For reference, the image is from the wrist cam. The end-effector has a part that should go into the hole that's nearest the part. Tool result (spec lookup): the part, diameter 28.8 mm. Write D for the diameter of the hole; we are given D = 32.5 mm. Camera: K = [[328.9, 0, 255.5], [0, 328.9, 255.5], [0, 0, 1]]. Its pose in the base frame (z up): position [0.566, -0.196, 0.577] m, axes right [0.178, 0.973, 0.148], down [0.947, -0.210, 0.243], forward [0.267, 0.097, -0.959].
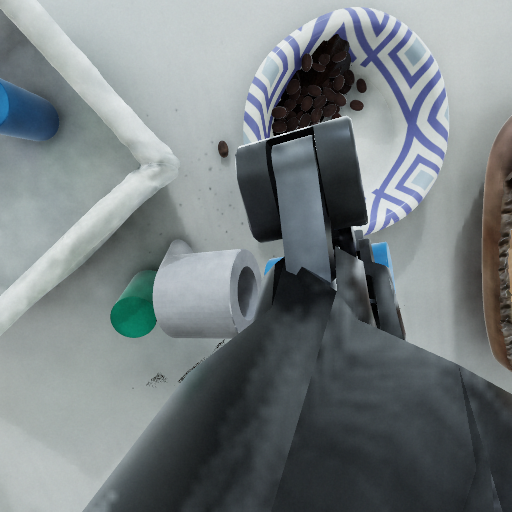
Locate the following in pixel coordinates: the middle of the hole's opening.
(248, 293)

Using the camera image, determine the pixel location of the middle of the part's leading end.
(274, 284)

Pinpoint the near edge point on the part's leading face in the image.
(263, 284)

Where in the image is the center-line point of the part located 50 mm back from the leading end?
(369, 274)

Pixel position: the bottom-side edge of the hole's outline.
(249, 320)

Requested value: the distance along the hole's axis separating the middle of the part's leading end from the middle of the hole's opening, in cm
2.06 cm

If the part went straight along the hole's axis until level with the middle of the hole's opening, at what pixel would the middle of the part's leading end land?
(240, 286)

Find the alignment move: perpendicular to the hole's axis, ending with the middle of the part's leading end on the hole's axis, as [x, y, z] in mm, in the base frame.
[8.4, 4.2, -8.3]

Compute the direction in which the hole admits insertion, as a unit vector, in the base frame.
[0.00, -0.89, -0.45]

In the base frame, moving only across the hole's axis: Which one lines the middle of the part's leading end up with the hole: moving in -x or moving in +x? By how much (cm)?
+x, 0.84 cm

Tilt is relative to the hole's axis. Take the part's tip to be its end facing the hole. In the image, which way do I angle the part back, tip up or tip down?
Tip up

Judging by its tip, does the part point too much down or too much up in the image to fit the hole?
down

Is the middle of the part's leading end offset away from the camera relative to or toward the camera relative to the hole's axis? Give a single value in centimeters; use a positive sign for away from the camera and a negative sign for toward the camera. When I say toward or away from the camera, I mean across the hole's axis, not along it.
-1.18

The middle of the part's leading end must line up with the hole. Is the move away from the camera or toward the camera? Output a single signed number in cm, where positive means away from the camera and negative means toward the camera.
1.18

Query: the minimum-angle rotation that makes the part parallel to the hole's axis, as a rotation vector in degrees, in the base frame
[-4, 2, -4]

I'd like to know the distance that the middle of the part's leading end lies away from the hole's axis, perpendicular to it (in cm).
1.25 cm
